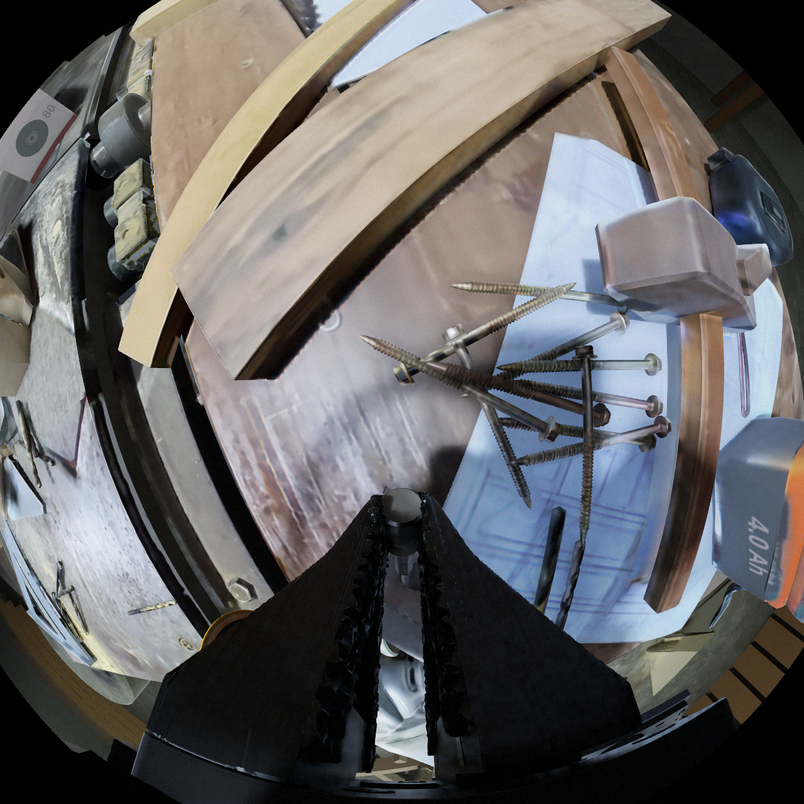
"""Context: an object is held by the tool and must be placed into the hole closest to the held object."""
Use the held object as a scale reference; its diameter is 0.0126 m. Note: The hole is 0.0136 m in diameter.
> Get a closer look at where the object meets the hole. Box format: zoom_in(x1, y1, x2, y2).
zoom_in(310, 450, 490, 630)
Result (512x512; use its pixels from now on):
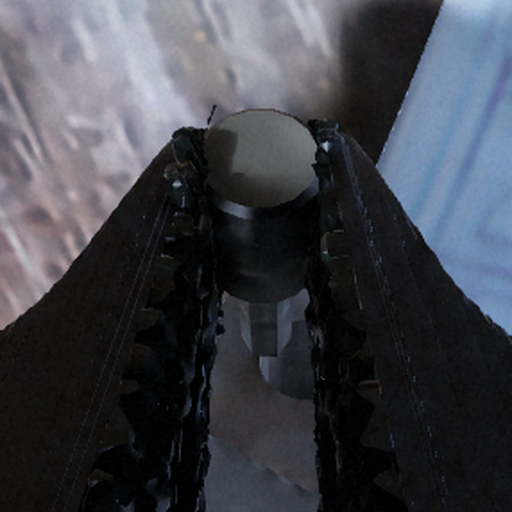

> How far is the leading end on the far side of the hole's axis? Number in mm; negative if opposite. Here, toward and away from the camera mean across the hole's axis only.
1.5

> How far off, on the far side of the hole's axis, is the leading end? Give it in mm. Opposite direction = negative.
1.5

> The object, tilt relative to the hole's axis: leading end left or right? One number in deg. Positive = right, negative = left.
0

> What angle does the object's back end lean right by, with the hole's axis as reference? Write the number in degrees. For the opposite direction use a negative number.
0

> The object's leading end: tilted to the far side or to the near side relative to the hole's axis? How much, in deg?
far side, 12°

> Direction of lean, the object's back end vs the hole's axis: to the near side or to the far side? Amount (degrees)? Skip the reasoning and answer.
near side, 12°

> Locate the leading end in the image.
(266, 339)

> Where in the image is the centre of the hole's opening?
(309, 359)

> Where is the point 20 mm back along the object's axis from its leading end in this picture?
(264, 278)

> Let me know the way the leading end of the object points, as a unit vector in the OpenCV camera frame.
[0.02, 0.77, 0.64]

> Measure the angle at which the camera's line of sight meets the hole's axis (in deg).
32°

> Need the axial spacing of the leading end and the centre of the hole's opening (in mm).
2.7 mm

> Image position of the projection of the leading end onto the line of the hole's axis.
(309, 348)

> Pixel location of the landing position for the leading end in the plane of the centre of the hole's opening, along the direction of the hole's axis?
(266, 349)
